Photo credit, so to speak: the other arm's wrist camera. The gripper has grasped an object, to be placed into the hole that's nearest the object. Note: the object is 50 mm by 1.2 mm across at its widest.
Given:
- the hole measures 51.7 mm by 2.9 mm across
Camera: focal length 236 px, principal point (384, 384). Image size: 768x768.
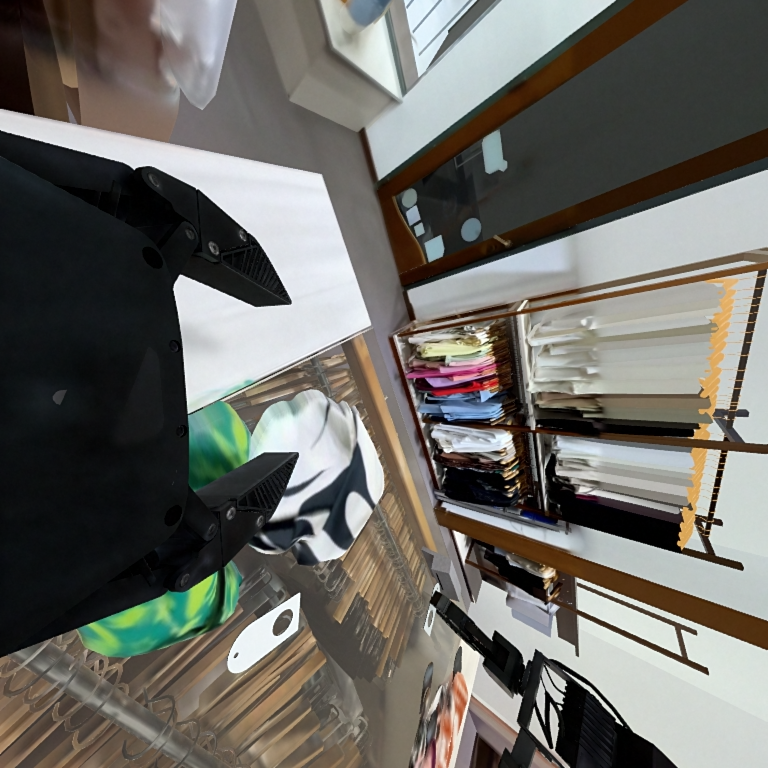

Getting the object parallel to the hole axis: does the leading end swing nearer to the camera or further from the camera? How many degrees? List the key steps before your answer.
If it were straight, the object would be seen about 67° from end-on
It's seen about 76° from end-on
Its back end leans 76 - 67 = 9° further from the camera, so its leading end points nearer to the camera
Answer: 9° further

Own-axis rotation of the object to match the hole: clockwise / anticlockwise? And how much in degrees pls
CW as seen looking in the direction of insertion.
2° anticlockwise

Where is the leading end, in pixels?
(438, 583)

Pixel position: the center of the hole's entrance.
(439, 581)

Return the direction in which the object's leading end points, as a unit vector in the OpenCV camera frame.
[0.44, -0.56, 0.70]

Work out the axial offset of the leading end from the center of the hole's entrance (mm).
2.4

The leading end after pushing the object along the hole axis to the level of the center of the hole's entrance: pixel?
(438, 582)
